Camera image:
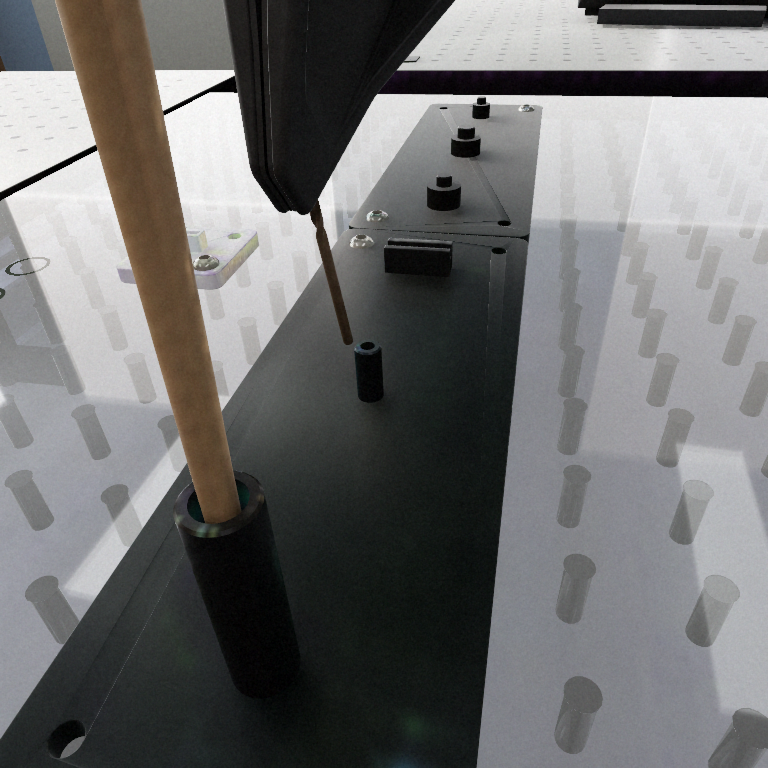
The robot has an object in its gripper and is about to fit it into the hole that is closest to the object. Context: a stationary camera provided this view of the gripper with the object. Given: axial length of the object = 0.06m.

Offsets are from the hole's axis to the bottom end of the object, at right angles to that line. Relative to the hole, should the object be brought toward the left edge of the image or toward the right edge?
It should be brought toward the right edge.

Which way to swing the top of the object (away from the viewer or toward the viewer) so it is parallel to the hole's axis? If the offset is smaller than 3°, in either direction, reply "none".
away

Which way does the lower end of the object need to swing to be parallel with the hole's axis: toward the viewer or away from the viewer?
toward

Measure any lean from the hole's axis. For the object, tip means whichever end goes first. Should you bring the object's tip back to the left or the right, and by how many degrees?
The left, 7°

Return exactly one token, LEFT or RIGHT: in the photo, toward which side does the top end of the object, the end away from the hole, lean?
LEFT

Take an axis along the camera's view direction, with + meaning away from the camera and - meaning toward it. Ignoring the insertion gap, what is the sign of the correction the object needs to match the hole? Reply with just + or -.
+

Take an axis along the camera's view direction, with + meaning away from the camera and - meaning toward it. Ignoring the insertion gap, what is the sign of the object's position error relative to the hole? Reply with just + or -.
-
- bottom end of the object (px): (348, 342)
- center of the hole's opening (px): (367, 345)
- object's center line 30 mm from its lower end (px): (320, 230)
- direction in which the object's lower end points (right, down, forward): [0.14, 0.68, 0.72]
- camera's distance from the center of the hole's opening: 14.7 cm
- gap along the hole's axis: 0.0025 m
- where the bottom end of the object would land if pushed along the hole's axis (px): (349, 351)
